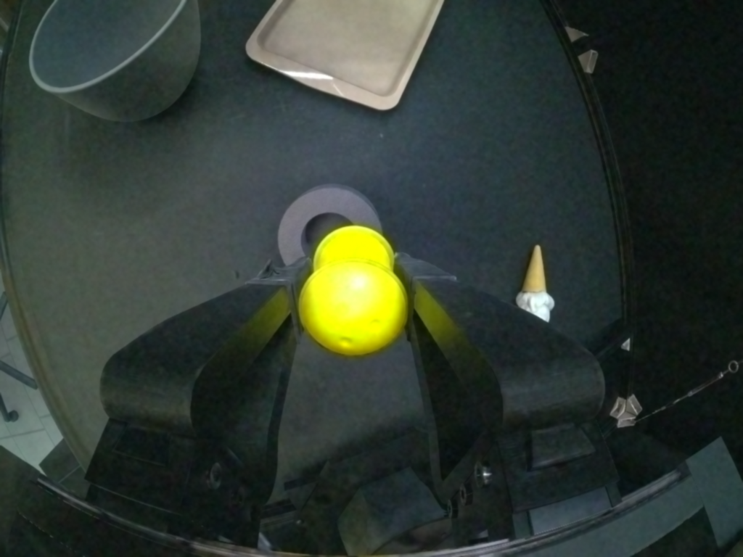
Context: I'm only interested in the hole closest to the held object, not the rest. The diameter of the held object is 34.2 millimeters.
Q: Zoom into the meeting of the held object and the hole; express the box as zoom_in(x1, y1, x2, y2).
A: zoom_in(260, 130, 470, 340)
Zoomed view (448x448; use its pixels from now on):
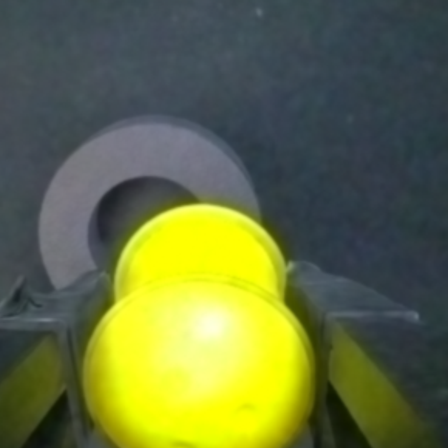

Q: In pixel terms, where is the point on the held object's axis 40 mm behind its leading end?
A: [199, 383]

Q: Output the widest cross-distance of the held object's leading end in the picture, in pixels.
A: 174 px

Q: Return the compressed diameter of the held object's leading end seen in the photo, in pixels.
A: 164 px

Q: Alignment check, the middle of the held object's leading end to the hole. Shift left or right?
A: Left

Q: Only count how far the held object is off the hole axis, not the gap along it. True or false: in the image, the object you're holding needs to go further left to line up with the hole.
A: True

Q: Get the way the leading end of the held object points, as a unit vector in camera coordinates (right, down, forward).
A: [-0.04, -0.37, 0.93]

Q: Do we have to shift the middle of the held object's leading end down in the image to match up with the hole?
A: Yes

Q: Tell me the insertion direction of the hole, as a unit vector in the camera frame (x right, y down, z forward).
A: [-0.05, -0.38, 0.92]

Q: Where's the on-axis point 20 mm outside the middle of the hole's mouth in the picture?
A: [143, 258]

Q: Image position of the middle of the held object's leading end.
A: [201, 289]

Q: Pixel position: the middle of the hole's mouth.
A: [149, 237]

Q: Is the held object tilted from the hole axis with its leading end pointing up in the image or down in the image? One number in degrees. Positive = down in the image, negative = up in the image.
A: 1

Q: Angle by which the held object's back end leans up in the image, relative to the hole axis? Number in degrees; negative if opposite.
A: 1

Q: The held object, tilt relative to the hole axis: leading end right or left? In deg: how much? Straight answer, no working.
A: 0 degrees

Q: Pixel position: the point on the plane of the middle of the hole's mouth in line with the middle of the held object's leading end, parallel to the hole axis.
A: [202, 211]

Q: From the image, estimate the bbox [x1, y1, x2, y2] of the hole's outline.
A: [87, 176, 211, 296]

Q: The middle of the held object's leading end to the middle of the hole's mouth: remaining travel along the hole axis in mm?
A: 66 mm
